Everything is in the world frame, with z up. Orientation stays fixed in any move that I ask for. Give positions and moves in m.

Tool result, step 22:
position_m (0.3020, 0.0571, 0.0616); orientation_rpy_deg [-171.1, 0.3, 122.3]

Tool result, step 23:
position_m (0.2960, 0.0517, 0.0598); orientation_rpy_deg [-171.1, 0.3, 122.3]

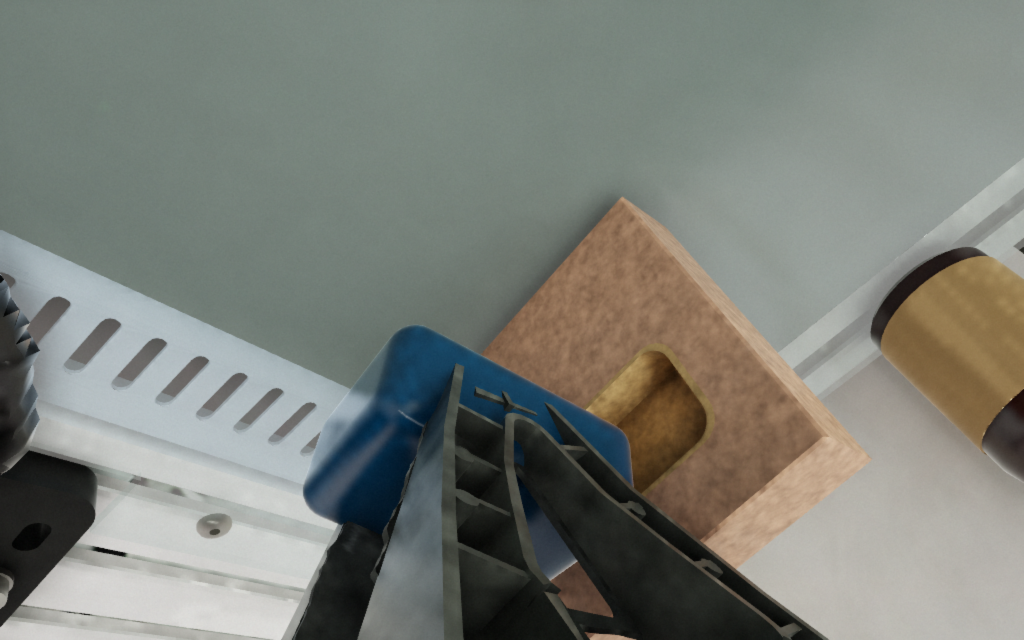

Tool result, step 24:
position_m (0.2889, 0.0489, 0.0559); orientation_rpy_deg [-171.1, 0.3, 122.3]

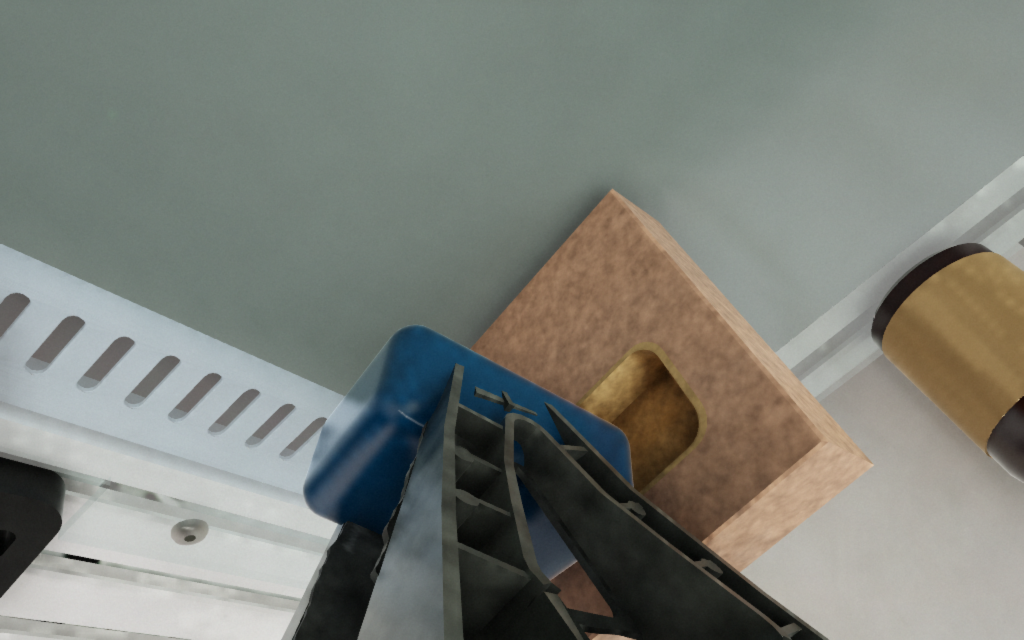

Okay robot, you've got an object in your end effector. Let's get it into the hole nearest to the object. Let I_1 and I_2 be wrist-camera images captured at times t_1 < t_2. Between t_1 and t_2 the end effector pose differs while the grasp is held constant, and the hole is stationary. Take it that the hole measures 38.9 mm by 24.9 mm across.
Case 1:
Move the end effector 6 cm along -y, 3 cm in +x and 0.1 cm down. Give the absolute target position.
(0.3189, -0.0111, 0.0549)
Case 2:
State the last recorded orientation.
[-171.1, 0.3, 122.3]
